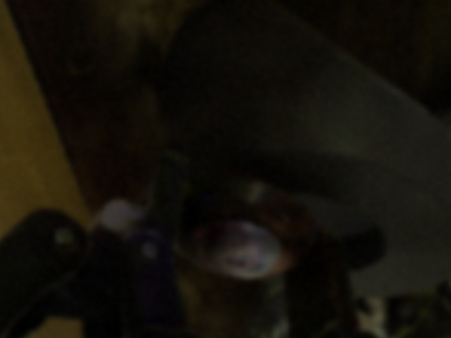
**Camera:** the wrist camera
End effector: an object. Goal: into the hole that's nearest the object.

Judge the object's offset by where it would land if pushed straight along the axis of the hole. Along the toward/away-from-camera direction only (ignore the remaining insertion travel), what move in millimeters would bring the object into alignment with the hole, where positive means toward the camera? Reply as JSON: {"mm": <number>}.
{"mm": -23}
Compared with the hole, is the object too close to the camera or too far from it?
Too close
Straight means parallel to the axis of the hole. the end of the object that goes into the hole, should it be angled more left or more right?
right
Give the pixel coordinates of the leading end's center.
[240, 190]
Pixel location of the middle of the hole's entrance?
[304, 236]
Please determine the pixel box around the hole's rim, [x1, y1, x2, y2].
[230, 192, 387, 272]
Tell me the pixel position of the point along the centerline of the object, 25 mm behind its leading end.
[226, 262]
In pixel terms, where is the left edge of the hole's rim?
[229, 217]
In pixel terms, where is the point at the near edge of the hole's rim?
[318, 196]
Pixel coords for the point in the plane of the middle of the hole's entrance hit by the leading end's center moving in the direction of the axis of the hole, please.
[241, 185]
